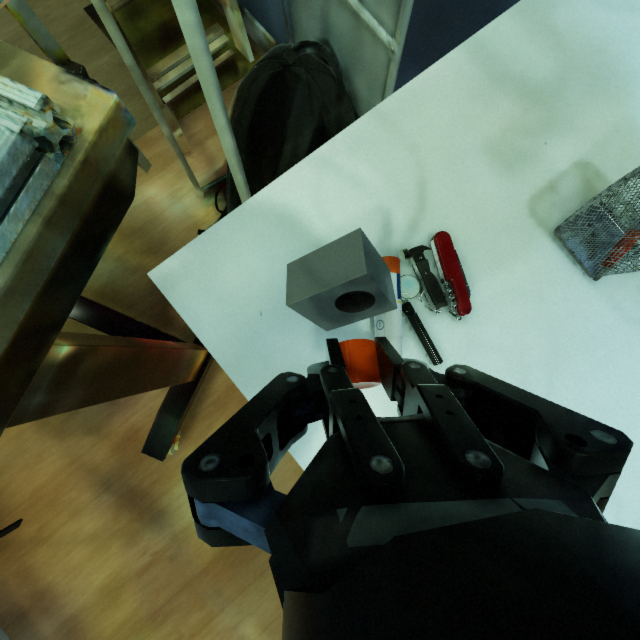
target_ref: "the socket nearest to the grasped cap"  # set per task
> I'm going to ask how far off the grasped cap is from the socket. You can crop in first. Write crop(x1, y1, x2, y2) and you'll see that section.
crop(280, 270, 420, 410)
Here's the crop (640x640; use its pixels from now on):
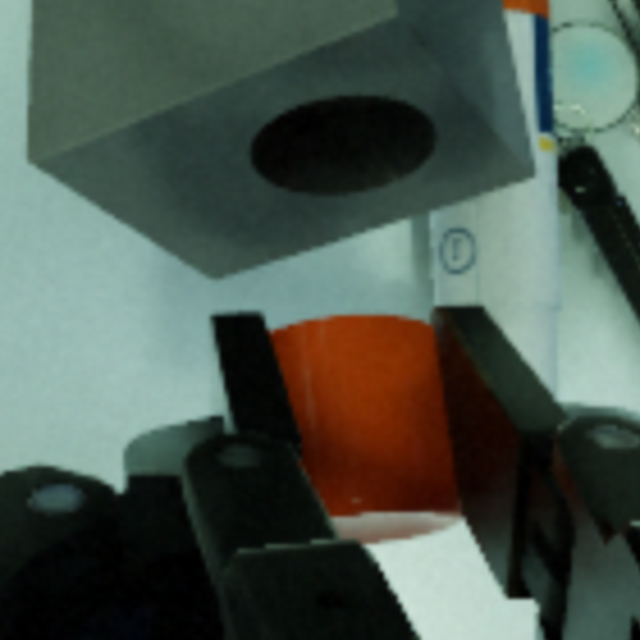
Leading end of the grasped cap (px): (340, 346)
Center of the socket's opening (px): (342, 148)
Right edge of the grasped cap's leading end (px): (439, 336)
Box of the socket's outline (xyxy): [249, 95, 436, 195]
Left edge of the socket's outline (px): (250, 159)
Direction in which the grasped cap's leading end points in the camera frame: [-0.06, -0.92, 0.40]
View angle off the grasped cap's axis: 73 deg
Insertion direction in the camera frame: [-0.04, -0.88, 0.48]
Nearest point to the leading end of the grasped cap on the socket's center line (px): (365, 345)
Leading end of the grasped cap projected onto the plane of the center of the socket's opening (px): (319, 150)
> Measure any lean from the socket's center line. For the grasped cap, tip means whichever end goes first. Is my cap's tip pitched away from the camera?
No.
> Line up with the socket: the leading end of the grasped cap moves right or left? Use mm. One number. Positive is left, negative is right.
-3.4
